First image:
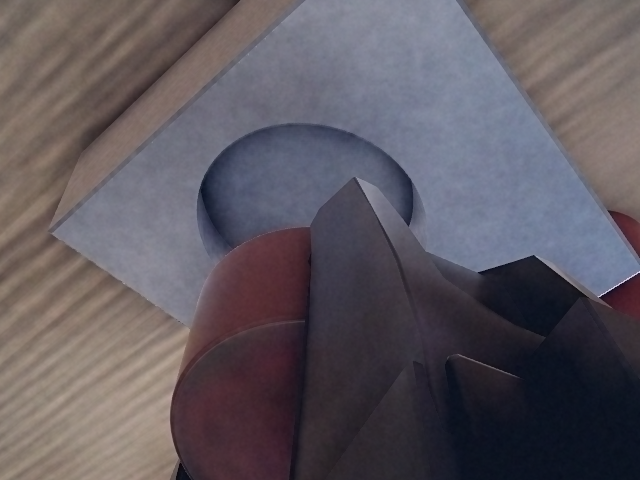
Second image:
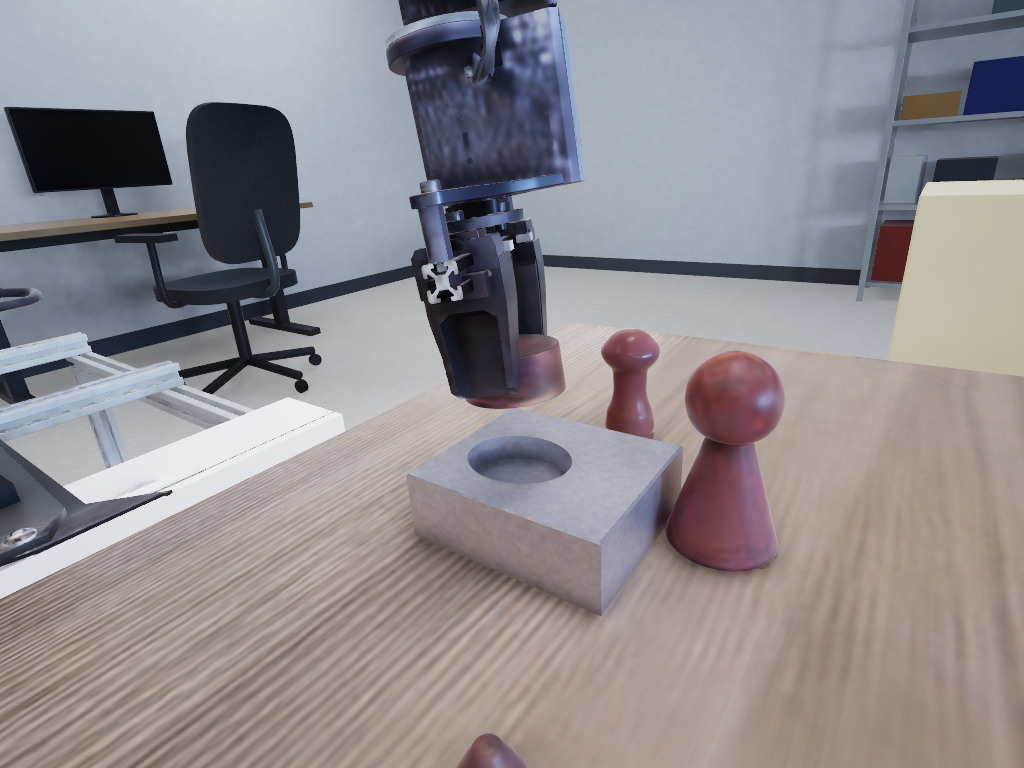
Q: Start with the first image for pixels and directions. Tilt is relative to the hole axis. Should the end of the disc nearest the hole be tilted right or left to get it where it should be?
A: left
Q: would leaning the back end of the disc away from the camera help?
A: yes
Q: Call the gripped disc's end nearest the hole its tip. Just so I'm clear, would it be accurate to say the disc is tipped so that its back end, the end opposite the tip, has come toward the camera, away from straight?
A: Yes
